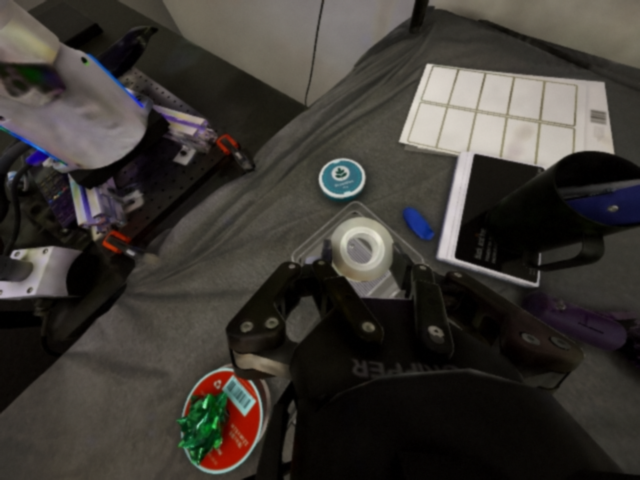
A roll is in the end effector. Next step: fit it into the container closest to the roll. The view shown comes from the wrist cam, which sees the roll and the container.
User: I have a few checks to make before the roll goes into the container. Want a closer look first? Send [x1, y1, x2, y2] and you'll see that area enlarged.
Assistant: [220, 150, 480, 410]
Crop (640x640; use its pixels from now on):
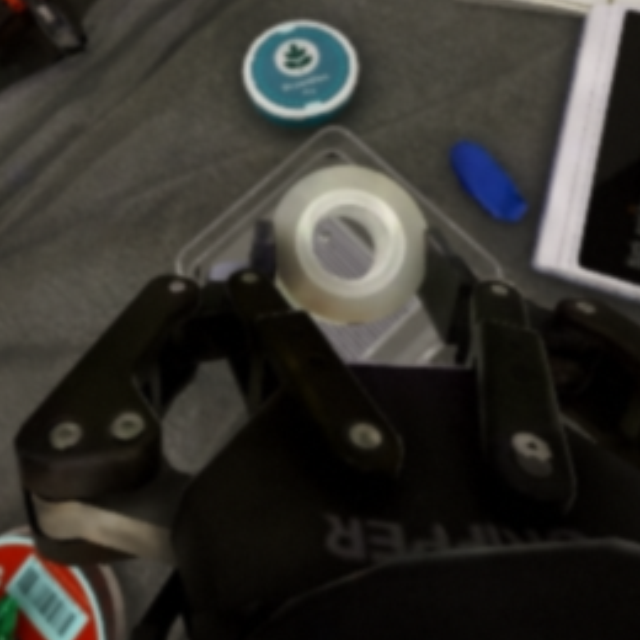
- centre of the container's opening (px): [333, 268]
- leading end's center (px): [339, 250]
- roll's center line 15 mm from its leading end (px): [347, 243]
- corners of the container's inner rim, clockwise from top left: [172, 262], [334, 122], [507, 274], [332, 448]
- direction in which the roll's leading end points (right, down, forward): [0.01, 0.22, 0.98]

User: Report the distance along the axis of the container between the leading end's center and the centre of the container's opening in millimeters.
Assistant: Hard to tell from nearly end-on: about 18 to 40 mm. A side view would help.
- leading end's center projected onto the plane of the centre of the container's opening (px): [335, 264]

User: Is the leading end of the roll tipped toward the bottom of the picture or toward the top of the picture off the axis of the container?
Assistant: up

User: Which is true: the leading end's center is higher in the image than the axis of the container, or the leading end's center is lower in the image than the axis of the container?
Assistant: higher

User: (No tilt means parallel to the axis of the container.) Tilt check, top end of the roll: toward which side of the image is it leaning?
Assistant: Right

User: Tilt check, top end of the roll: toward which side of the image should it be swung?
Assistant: Left
